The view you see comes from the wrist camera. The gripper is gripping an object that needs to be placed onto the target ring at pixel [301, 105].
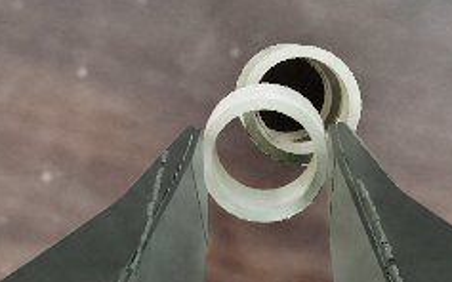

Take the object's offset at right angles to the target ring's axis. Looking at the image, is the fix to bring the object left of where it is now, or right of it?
The fix is to bring it right.

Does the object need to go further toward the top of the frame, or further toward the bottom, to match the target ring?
Further toward the top

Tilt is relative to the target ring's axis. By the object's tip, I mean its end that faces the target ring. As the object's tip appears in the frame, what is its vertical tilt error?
Tip tilted up

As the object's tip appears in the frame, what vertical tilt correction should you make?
Tip tilted down

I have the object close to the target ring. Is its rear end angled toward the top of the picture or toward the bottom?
Bottom
